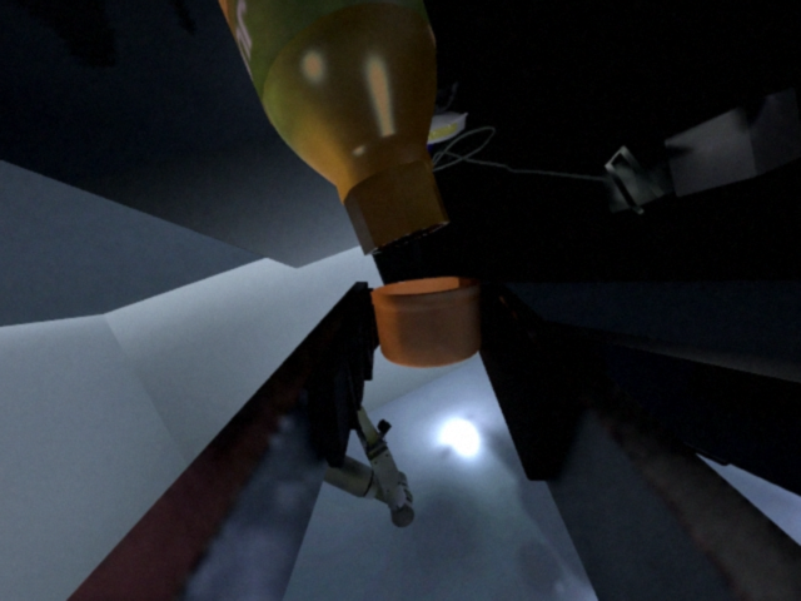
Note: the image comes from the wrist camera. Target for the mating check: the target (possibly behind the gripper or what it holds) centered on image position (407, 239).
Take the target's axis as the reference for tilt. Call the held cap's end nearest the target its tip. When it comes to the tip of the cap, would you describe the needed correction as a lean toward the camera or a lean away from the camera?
Away

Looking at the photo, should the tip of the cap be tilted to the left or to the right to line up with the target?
To the left.
